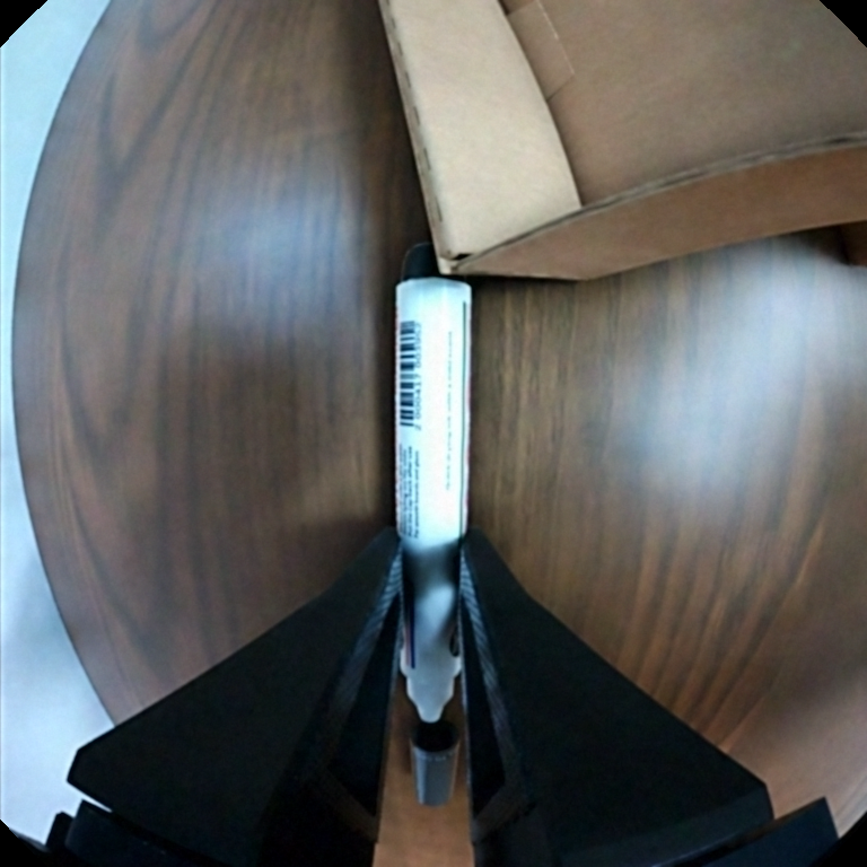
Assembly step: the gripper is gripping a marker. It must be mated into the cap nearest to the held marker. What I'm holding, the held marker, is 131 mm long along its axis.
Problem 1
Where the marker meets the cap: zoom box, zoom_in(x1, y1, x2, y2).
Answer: zoom_in(340, 670, 480, 810)
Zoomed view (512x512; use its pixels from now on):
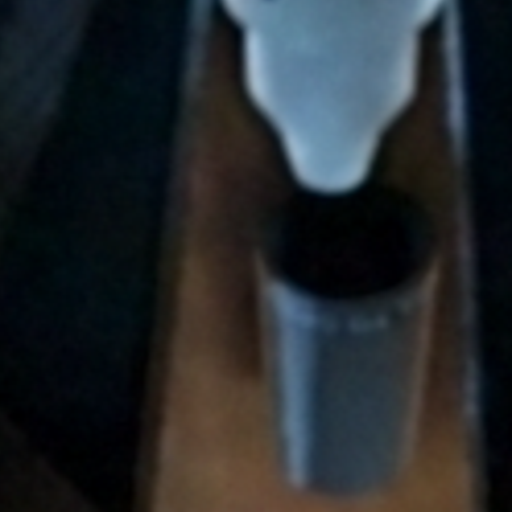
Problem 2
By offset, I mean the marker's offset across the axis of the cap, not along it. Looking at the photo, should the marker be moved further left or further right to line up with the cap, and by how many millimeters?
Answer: Further right, 2 mm
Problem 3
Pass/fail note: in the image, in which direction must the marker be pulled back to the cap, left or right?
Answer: Right
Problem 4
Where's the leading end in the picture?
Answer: (330, 214)
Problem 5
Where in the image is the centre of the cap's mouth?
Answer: (348, 238)
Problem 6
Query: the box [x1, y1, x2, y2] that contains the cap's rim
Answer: [269, 184, 427, 295]
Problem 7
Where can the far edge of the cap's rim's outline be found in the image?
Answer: (348, 184)
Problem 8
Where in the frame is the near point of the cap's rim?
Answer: (347, 295)
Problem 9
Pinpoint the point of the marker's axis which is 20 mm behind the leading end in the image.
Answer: (331, 55)
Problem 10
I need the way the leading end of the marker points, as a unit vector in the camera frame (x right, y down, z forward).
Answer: [-0.01, 0.99, 0.13]
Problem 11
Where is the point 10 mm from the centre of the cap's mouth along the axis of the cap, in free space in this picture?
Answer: (349, 167)
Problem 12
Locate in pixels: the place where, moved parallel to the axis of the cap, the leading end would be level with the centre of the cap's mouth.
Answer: (330, 241)
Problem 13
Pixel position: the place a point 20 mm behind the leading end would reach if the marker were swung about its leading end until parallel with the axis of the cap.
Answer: (332, 57)
